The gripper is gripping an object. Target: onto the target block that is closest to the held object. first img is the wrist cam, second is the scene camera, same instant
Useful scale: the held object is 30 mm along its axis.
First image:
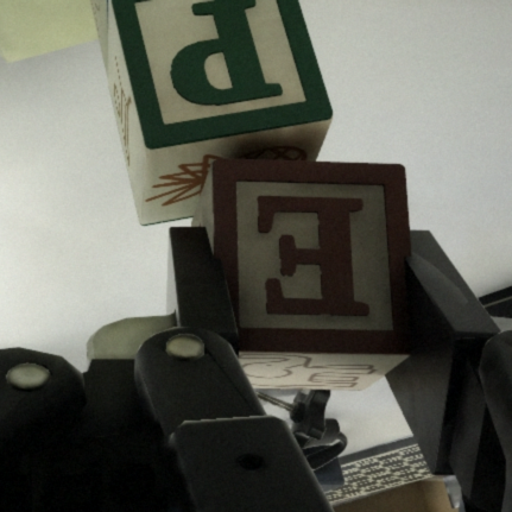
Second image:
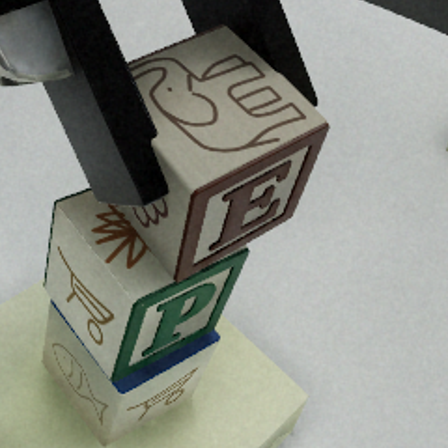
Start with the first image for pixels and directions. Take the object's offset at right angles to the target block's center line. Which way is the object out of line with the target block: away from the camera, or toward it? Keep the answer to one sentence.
It is out of line away from the camera.
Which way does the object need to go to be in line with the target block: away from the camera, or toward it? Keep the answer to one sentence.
It needs to go toward the camera.
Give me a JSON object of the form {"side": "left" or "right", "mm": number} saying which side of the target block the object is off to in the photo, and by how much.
{"side": "right", "mm": 8}
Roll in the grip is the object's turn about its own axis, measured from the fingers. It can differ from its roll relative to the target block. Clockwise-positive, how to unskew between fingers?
-2°
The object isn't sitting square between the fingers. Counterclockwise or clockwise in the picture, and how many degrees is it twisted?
Clockwise, 2°
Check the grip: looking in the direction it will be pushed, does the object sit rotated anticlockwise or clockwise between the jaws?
It sits rotated clockwise between the jaws.
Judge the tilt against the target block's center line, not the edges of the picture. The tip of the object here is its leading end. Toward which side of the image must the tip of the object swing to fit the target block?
Left
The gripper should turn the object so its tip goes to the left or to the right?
So the tip goes to the left.
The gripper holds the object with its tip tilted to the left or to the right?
The tip is tilted to the right.
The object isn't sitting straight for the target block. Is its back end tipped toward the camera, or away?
Away
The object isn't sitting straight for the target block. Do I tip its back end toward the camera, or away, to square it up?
Toward
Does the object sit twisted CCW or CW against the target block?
It sits twisted 2° CW.
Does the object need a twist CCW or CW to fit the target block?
It needs a 2° twist CCW.
